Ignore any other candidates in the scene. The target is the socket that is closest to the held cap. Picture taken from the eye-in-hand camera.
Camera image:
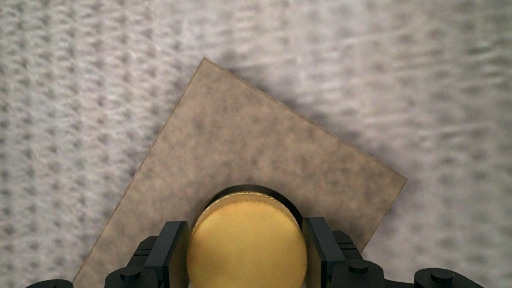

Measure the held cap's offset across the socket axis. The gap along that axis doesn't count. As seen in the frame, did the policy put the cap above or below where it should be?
Above
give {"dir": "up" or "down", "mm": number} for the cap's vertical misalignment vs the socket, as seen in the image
{"dir": "up", "mm": 0.8}
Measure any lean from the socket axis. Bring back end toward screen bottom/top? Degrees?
Toward screen top, 2°
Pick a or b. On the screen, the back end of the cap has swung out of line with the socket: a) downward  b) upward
a
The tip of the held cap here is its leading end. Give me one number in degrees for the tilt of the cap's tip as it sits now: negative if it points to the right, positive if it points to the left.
+10°
